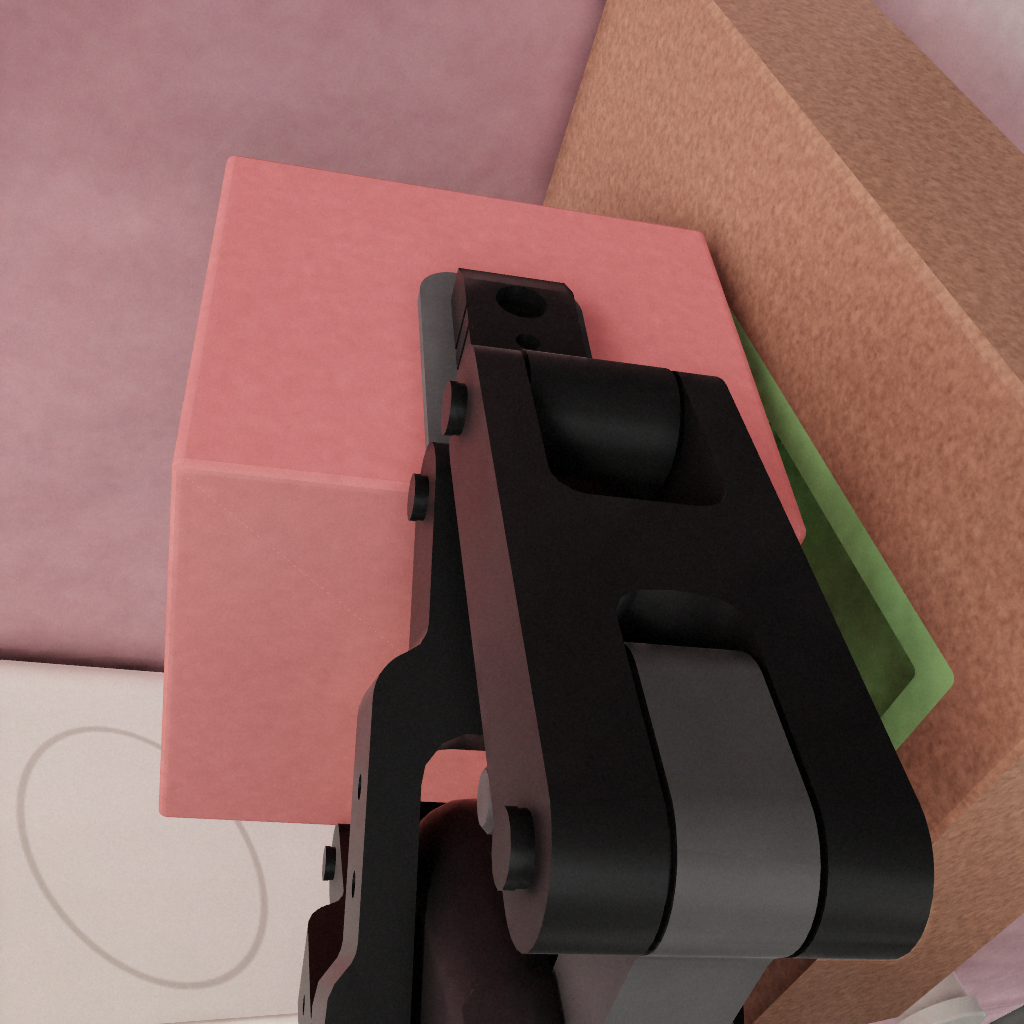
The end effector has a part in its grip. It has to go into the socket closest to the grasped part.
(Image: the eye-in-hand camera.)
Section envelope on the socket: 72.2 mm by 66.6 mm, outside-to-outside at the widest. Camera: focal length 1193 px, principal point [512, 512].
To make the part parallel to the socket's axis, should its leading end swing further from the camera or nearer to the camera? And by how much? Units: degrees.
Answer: 8 degrees further

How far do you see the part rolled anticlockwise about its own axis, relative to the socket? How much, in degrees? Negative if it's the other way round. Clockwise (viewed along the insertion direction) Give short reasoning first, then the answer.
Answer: Across its leading end, its midline runs from [606, 674] to [750, 359]
Matched to the socket, that would run from [606, 671] to [752, 363]
So it's rolled about 1° anticlockwise
So: 1

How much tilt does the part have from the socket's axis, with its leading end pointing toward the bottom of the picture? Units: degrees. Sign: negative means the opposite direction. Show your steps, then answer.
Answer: Leading end at [669, 537]
50 mm back along its center line: [352, 504]
If it were straight, that would be at [359, 550]
The difference has a component of 49.1 px toward the top of the picture
At about 6.85 px/mm, that's 49.1 / 6.85 = 7.2 mm
Its tail end leans asin(7.2 / 50) = 8° that way, so its leading end points toward the bottom of the picture
So: 8

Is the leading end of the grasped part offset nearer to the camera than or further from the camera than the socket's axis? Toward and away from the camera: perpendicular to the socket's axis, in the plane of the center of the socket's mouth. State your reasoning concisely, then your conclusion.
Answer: Leading end at [669, 537], socket at [713, 636]
Gap along the axis ≈ 9.9 mm
Pushed straight in, it lands at [723, 535]
Its miss has a component of 17.0 px nearer to the camera
Scale that way ≈ 3.22 px/mm
Offset = 17.0 / 3.22 = 5.3 mm
So: nearer

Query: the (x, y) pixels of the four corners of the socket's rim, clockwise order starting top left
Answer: [718, 334], [917, 672], [708, 927], [586, 614]

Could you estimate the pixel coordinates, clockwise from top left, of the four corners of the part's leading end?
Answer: [705, 229], [811, 533], [634, 842], [584, 540]

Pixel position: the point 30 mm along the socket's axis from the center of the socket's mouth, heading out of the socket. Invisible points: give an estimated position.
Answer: [544, 649]

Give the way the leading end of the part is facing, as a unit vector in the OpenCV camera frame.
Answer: [0.97, 0.10, 0.21]
